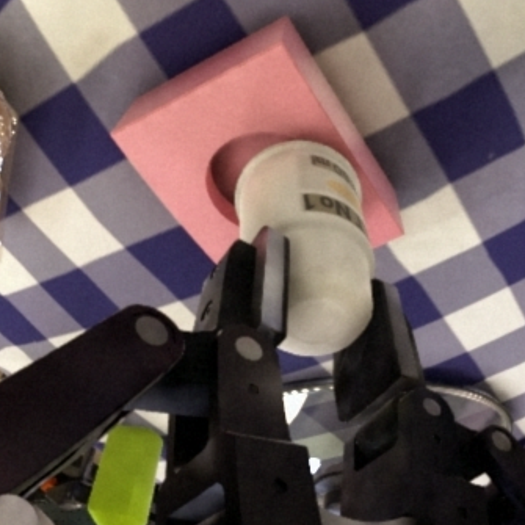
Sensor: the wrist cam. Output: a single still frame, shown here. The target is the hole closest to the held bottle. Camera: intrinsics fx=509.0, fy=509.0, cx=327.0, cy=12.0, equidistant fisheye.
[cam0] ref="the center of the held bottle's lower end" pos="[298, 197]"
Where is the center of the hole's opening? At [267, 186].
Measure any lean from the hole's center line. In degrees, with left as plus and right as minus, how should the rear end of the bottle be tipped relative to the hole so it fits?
+4°
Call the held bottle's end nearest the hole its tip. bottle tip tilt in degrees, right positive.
-4
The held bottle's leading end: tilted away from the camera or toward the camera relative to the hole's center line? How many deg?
away, 11 degrees
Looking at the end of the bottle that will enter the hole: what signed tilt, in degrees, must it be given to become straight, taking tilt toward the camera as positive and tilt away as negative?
11°
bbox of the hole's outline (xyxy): [205, 131, 331, 234]
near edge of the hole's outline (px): [272, 132]
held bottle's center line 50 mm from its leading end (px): [308, 274]
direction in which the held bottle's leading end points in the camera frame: [-0.11, -0.09, 0.99]
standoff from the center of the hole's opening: 6.1 mm
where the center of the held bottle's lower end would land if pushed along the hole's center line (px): [298, 188]
